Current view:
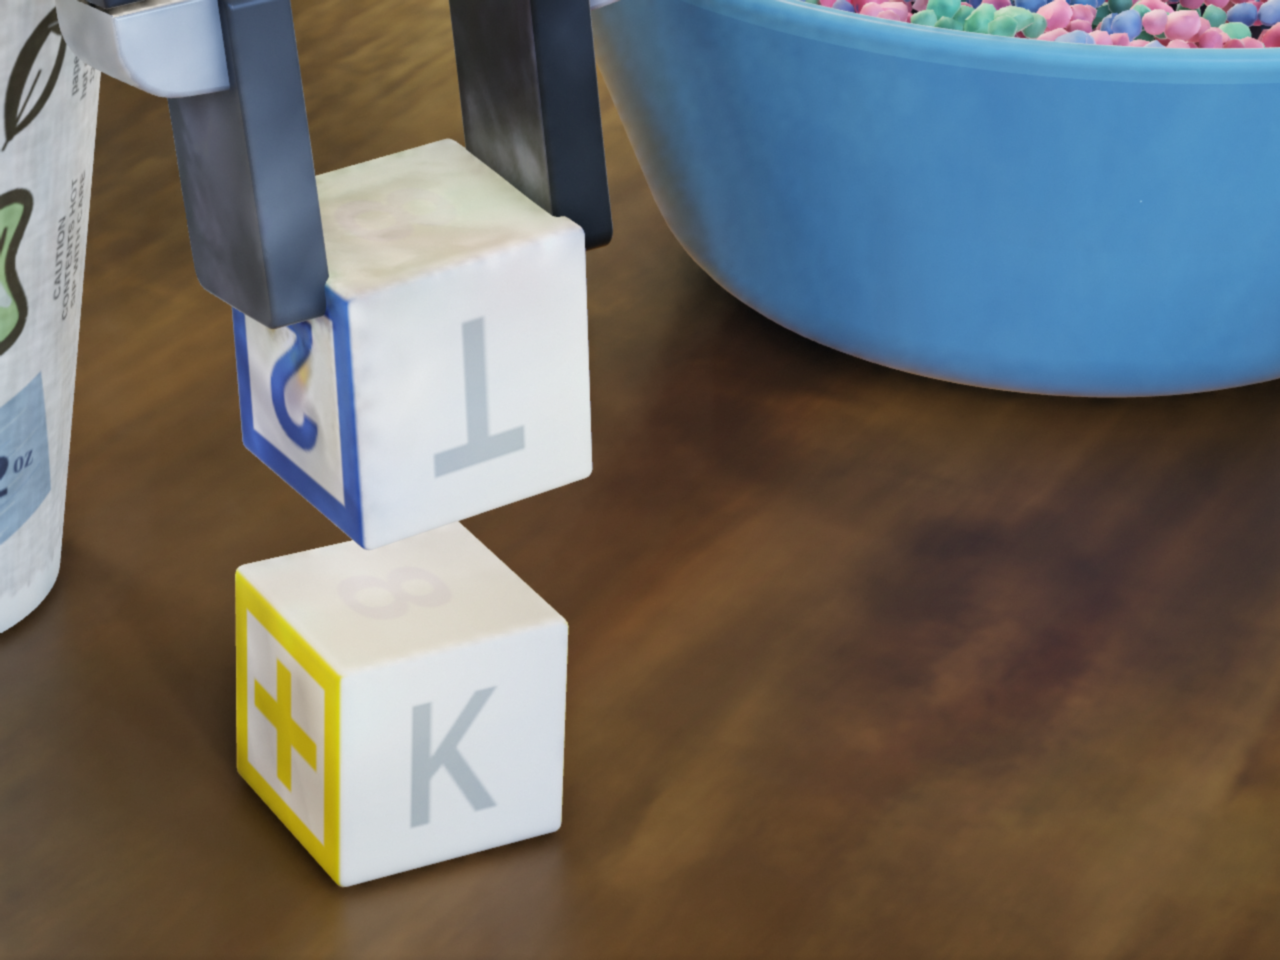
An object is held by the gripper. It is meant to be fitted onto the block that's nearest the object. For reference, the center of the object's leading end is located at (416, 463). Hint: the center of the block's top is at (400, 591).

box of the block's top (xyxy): [230, 512, 573, 676]
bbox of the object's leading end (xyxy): [237, 376, 598, 556]
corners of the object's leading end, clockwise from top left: (237, 448), (463, 376), (598, 478), (365, 556)
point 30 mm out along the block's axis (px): (402, 356)
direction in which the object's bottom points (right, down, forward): [0.02, 0.87, 0.49]
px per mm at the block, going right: 8.7
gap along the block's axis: 17.7 mm
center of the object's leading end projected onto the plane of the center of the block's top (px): (414, 600)
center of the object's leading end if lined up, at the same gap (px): (401, 454)
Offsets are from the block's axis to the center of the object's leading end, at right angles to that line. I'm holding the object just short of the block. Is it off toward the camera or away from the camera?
It's off toward the camera.
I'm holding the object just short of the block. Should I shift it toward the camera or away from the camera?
I should shift it away from the camera.
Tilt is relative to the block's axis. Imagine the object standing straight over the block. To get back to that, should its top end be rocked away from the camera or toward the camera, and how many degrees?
Away from the camera, 2.4 degrees.
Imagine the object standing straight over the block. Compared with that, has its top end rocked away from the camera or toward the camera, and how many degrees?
Toward the camera, 2.4 degrees.
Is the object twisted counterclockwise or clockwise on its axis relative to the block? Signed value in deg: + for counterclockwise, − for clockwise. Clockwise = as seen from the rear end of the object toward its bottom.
3.4
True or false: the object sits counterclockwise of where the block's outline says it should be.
True.
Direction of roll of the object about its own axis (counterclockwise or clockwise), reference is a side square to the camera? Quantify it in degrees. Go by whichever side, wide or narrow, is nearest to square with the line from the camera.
counterclockwise, 28.4 deg
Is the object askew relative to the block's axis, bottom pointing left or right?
right
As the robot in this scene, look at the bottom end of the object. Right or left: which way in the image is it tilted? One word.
right
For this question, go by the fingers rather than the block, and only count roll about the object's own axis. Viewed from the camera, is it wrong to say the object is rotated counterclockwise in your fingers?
No
